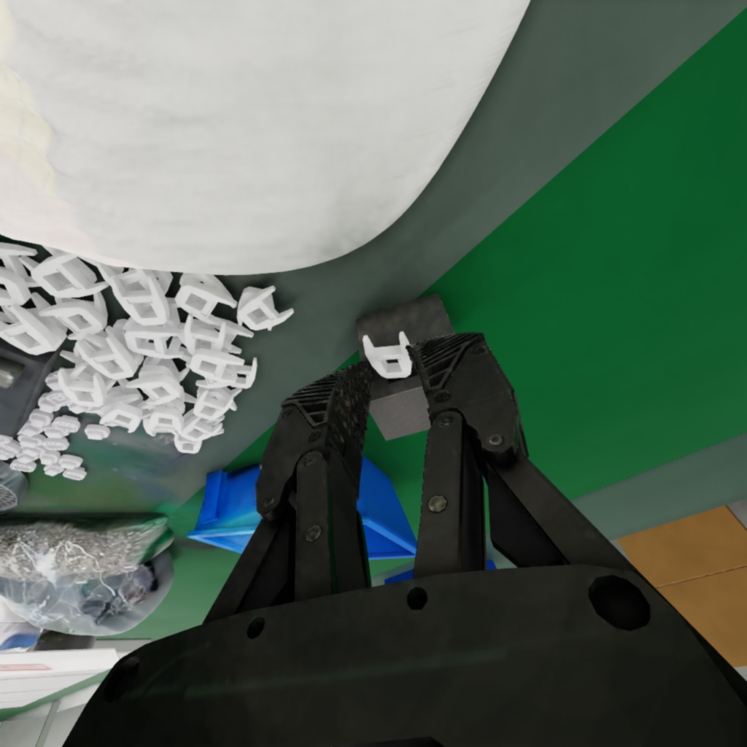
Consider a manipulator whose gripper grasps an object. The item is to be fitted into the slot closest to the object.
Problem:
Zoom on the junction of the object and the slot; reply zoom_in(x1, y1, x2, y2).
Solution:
zoom_in(340, 290, 450, 400)
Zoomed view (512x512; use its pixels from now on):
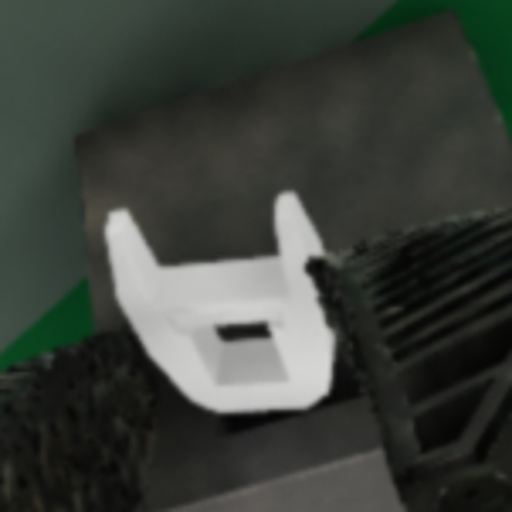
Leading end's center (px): [267, 389]
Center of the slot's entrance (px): [309, 381]
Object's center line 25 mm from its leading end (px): [210, 253]
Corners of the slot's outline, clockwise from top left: [205, 382], [401, 323], [418, 379], [215, 440]
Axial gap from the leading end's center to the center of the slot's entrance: 1 mm
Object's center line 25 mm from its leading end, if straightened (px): [207, 243]
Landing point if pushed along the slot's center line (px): [270, 397]
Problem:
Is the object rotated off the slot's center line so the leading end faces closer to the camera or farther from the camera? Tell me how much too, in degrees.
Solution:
Farther, 4°
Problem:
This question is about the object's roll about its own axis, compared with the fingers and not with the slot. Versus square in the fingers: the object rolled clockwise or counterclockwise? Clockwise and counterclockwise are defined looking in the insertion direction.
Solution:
Clockwise
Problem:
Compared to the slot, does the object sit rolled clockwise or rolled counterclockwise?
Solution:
Clockwise
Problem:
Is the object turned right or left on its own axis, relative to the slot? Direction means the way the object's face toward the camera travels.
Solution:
Left
